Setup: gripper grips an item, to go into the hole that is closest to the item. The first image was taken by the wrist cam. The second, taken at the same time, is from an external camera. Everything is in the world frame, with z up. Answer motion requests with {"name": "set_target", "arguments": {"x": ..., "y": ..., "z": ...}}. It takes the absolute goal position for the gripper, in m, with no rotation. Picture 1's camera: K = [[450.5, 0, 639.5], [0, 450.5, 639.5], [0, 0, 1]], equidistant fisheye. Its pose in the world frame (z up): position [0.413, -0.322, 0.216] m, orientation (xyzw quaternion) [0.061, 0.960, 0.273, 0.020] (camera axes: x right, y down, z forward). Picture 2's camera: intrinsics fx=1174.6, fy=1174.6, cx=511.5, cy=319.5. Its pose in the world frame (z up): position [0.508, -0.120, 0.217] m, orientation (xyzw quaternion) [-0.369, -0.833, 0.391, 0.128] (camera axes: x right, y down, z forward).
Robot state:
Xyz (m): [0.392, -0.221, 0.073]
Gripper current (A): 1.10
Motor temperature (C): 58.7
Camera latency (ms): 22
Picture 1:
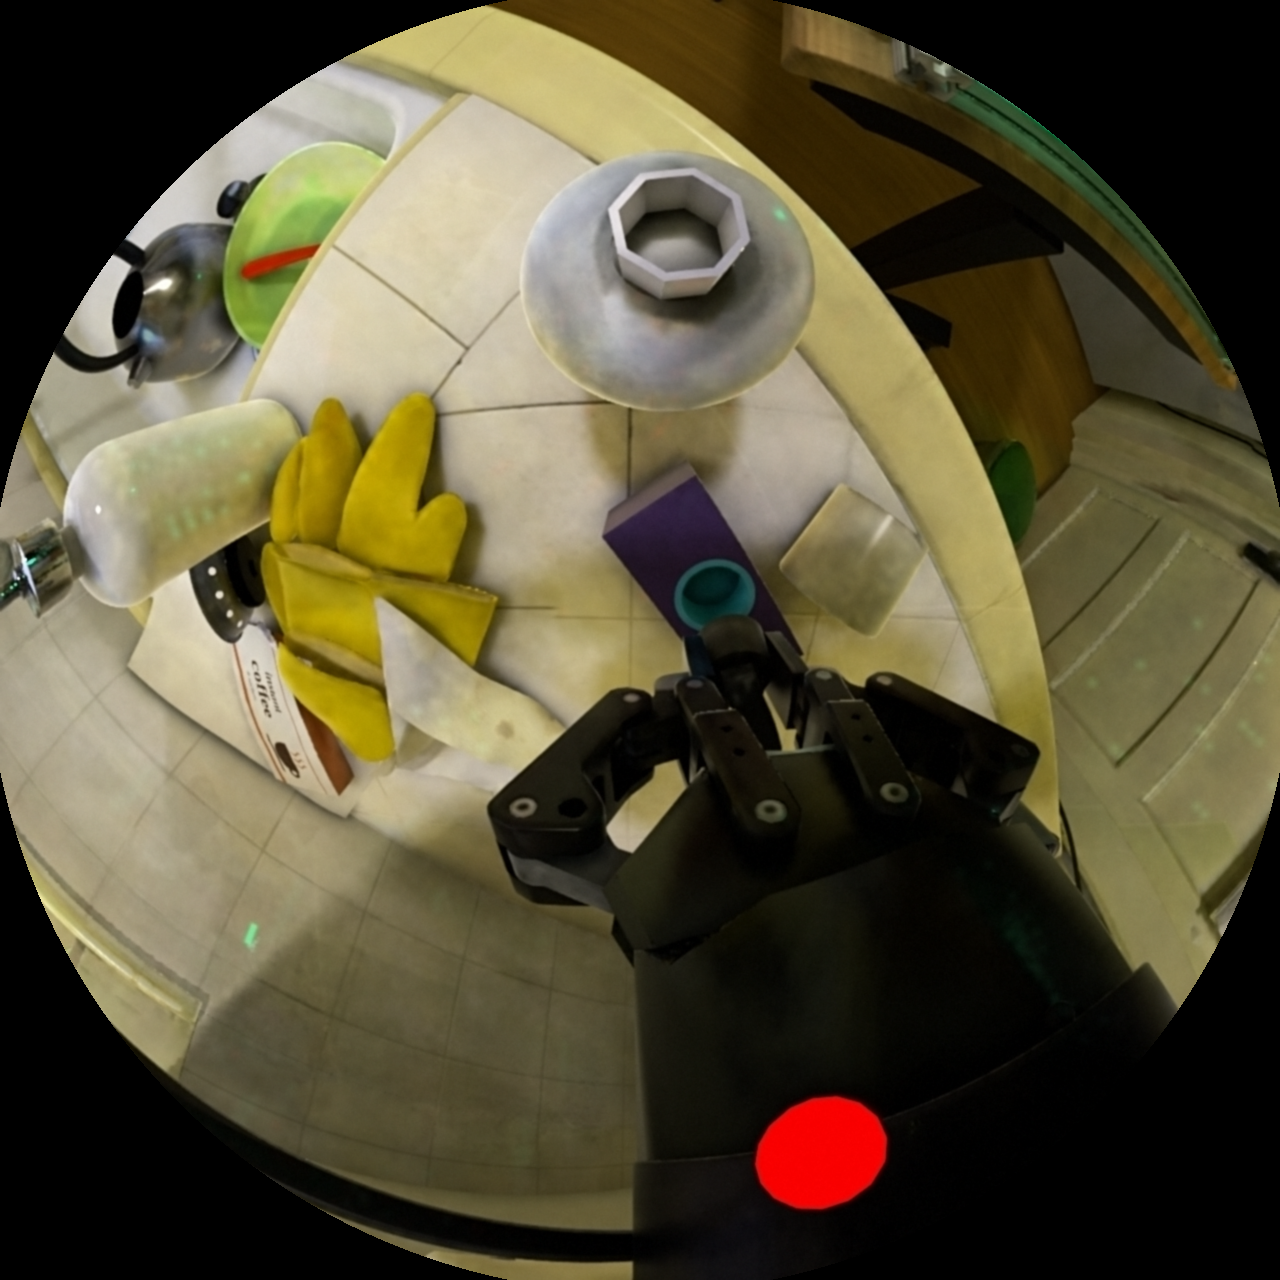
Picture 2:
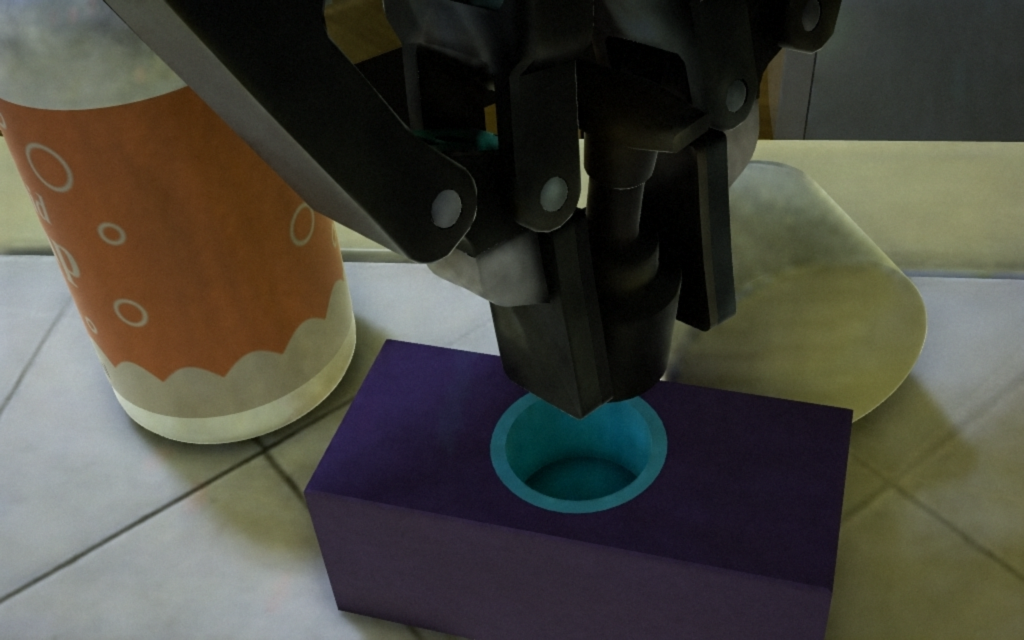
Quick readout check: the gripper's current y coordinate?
-0.221 m
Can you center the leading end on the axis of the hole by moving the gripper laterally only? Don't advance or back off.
{"name": "set_target", "arguments": {"x": 0.393, "y": -0.226, "z": 0.073}}
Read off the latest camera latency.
22 ms
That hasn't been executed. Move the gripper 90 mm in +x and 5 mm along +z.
{"name": "set_target", "arguments": {"x": 0.482, "y": -0.221, "z": 0.078}}
